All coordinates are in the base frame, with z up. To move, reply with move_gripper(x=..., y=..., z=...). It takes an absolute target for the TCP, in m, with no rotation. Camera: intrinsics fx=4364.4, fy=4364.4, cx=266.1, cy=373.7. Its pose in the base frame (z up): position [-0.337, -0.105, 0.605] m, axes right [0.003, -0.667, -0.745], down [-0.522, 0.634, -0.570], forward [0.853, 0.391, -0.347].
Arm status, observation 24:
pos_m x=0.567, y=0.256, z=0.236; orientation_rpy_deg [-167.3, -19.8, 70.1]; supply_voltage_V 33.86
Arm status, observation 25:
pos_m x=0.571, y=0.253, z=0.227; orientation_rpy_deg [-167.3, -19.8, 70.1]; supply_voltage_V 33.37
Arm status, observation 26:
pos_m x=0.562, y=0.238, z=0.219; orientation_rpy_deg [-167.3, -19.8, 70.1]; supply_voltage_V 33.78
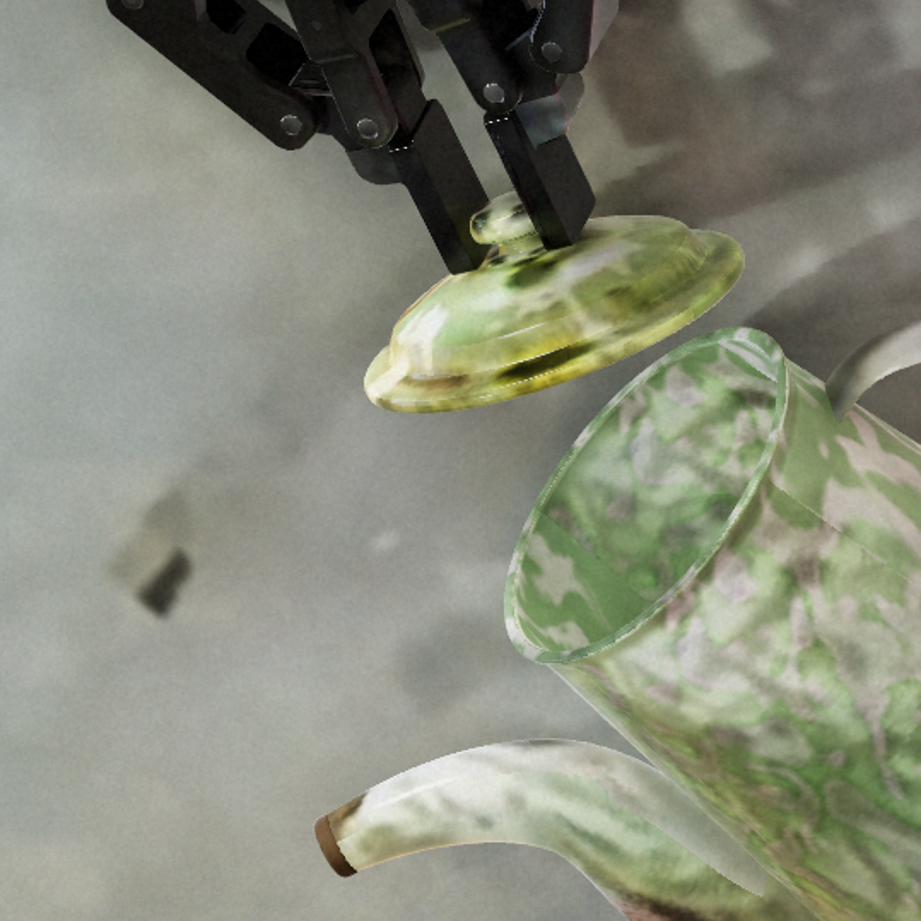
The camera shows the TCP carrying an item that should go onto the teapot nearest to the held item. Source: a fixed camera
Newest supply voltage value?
33.78 V
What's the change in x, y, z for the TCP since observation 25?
x=-0.009, y=-0.015, z=-0.008
